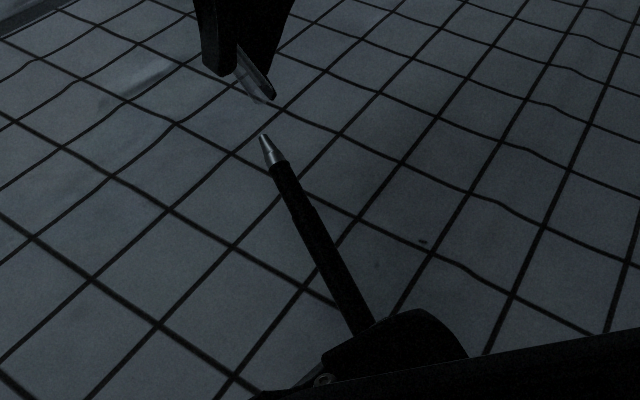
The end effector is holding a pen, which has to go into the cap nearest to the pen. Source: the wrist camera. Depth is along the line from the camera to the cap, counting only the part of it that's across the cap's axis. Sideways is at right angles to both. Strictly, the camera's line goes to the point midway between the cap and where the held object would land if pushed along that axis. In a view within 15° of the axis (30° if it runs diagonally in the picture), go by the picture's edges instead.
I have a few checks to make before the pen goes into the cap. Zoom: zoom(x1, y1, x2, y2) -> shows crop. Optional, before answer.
zoom(140, 40, 310, 210)
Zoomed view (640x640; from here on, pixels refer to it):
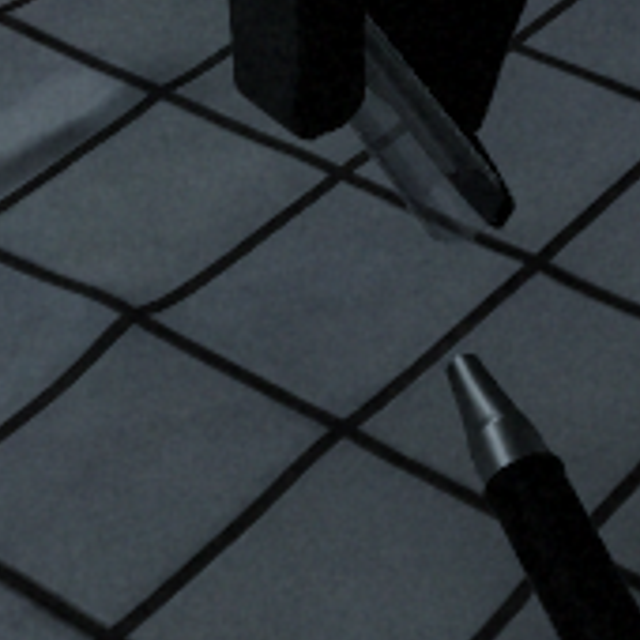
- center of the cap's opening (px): [462, 205]
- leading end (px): [460, 363]
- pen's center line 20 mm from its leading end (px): [542, 515]
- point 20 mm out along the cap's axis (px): [541, 310]
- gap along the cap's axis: 20.5 mm
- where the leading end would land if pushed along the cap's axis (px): [383, 252]
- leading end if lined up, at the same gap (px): [543, 313]

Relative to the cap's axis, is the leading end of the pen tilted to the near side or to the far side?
near side

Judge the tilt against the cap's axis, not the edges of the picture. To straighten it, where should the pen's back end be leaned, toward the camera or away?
It should be leaned toward the camera.

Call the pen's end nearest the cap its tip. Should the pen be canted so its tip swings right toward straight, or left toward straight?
Left
